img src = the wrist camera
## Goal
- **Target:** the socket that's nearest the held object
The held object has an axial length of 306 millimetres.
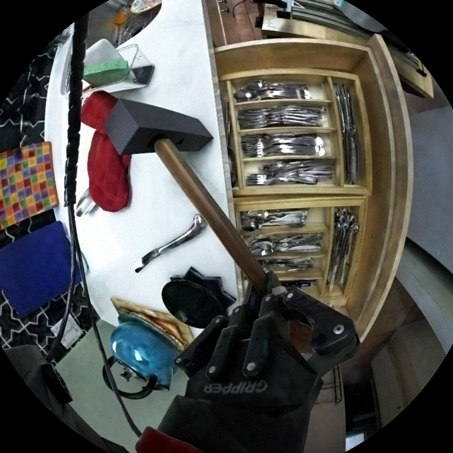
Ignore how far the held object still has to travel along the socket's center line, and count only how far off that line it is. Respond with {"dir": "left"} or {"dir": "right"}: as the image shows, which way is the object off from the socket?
{"dir": "right"}
